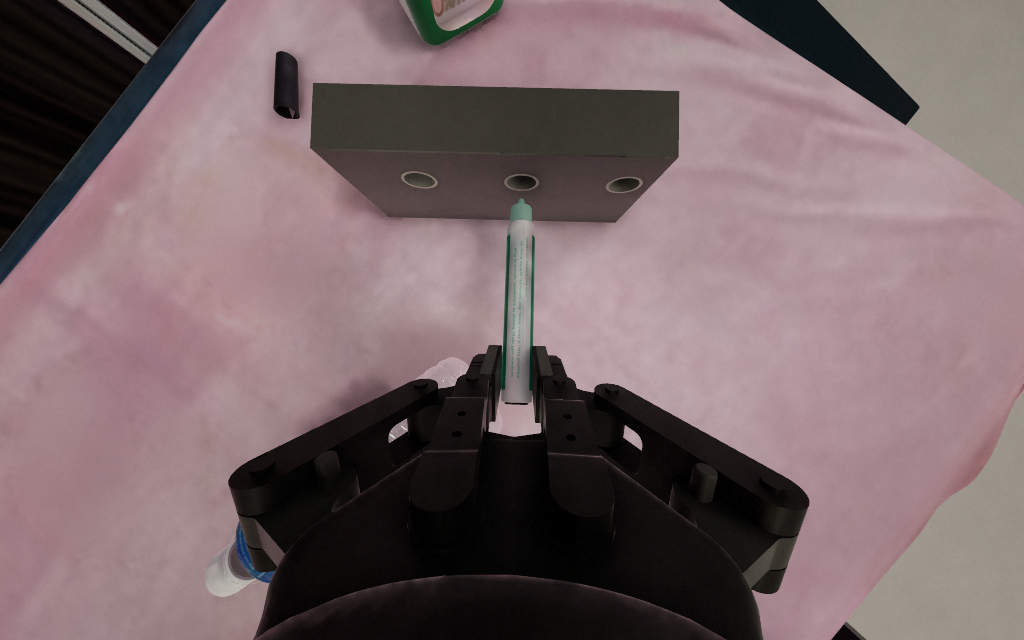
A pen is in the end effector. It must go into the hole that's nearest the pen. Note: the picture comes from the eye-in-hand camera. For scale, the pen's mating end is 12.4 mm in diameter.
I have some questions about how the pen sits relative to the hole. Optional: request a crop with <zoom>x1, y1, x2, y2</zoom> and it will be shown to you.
<zoom>460, 150, 580, 270</zoom>
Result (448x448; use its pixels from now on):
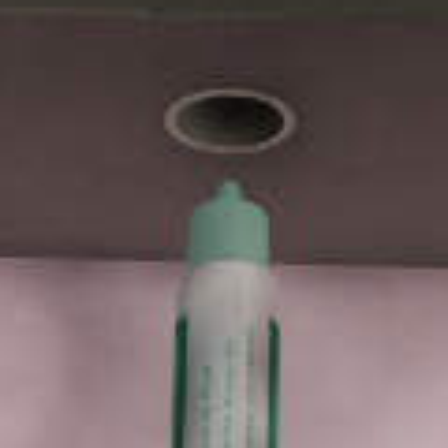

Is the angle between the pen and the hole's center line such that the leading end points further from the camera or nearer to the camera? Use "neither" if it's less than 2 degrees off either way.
further

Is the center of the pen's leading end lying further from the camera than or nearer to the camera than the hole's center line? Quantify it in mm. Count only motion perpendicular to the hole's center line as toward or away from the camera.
further, 5.7 mm

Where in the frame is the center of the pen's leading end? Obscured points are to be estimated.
[229, 182]

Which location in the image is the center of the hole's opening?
[229, 122]

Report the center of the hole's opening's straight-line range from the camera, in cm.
19.2 cm

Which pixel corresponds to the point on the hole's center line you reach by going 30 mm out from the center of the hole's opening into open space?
[224, 314]

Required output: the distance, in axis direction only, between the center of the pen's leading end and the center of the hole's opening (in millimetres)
6.9 mm

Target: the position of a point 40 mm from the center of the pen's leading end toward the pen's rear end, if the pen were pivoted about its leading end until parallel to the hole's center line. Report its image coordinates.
[223, 430]

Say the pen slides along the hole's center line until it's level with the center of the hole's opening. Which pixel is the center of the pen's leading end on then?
[230, 140]

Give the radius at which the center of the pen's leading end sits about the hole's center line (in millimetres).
5.7 mm
